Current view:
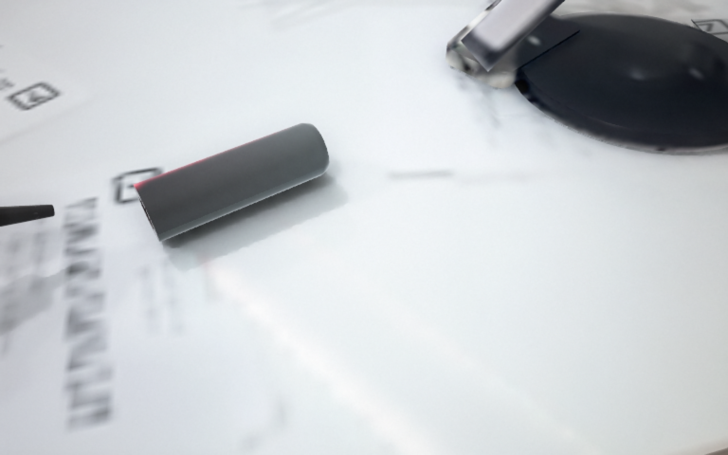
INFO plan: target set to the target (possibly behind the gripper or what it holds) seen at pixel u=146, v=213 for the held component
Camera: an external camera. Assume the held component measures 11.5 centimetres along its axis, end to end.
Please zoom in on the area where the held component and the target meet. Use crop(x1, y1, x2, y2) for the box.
crop(0, 70, 210, 280)
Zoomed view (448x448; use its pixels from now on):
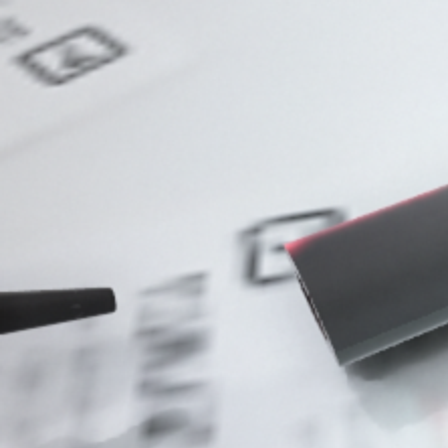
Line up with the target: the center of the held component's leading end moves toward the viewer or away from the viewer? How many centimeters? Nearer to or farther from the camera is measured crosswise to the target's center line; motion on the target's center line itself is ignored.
Can't tell exactly from this view: probably between 1.90 cm toward and 0.10 cm away. A closer look or another angle would help.
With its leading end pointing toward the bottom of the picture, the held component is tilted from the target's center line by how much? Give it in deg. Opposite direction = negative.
14
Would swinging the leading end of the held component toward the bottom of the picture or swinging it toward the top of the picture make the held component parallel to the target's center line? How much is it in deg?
Up, 14°
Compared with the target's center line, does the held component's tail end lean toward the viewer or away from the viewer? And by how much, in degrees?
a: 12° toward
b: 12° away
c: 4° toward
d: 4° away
a
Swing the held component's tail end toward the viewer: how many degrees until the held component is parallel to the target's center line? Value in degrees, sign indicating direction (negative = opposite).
-12
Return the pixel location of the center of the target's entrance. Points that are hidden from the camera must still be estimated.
x=311, y=306
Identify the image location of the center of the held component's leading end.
x=114, y=299
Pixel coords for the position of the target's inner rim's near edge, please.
x=313, y=307
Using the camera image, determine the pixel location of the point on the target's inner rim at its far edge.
x=309, y=306
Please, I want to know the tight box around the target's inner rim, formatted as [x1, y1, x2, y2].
[295, 270, 328, 342]
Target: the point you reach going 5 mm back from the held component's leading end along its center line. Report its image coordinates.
x=62, y=305
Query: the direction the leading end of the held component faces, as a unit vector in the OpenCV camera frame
[0.80, -0.15, 0.58]
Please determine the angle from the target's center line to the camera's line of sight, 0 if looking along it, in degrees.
88°
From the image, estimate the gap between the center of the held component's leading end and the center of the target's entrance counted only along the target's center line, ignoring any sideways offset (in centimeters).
1.84 cm
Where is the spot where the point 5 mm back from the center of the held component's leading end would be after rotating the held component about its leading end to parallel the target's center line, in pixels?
x=66, y=317
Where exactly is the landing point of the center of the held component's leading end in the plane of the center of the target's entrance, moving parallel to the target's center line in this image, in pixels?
x=279, y=239
